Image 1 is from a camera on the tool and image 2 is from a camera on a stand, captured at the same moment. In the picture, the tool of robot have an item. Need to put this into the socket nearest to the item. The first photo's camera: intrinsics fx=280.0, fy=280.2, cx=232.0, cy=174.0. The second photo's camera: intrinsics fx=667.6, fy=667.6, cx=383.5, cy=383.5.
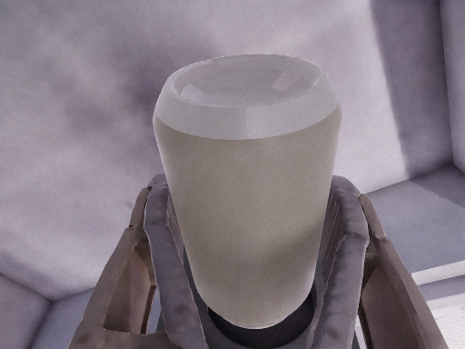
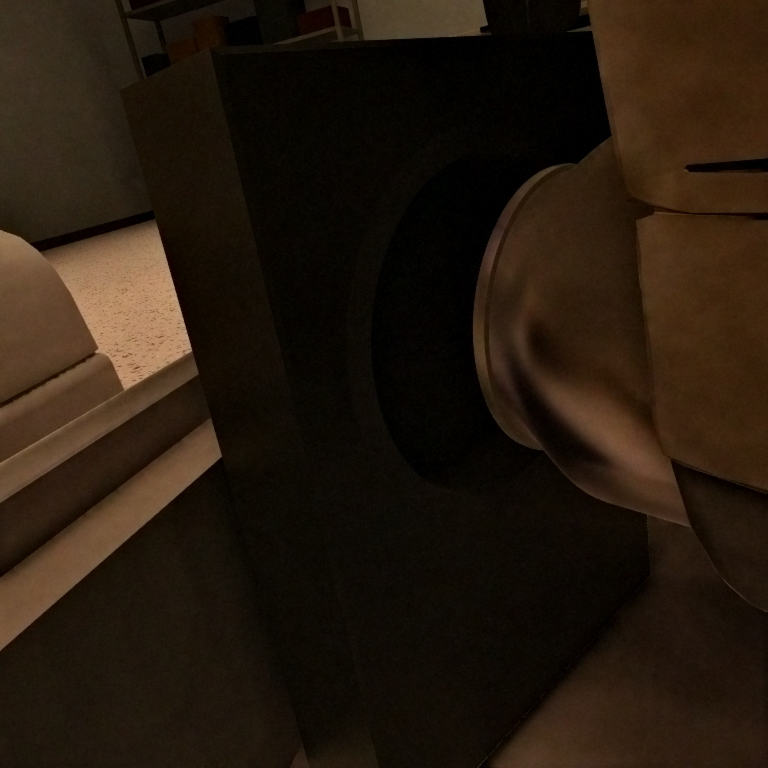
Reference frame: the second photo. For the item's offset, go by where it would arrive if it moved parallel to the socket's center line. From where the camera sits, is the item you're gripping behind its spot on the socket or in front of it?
Behind
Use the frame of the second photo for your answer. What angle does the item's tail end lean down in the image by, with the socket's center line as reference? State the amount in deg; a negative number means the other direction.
1
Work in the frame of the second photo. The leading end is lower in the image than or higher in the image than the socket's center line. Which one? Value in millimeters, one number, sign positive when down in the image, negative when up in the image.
-4
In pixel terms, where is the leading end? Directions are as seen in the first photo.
(253, 281)
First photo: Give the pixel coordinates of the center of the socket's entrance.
(259, 287)
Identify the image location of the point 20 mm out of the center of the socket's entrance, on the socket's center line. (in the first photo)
(259, 269)
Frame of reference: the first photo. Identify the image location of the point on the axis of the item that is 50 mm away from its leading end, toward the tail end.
(250, 223)
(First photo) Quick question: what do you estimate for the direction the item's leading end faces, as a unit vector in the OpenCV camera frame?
[0.07, 0.80, 0.60]
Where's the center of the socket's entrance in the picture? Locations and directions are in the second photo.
(496, 329)
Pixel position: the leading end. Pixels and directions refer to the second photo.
(558, 311)
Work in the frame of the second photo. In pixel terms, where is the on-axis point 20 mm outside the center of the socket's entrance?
(583, 336)
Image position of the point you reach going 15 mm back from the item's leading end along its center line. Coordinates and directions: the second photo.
(632, 317)
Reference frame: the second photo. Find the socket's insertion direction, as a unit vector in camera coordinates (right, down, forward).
[-0.68, -0.13, 0.72]
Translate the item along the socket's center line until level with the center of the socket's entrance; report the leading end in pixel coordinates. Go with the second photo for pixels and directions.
(505, 308)
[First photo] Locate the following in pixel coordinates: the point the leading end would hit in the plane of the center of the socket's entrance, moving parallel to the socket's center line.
(253, 293)
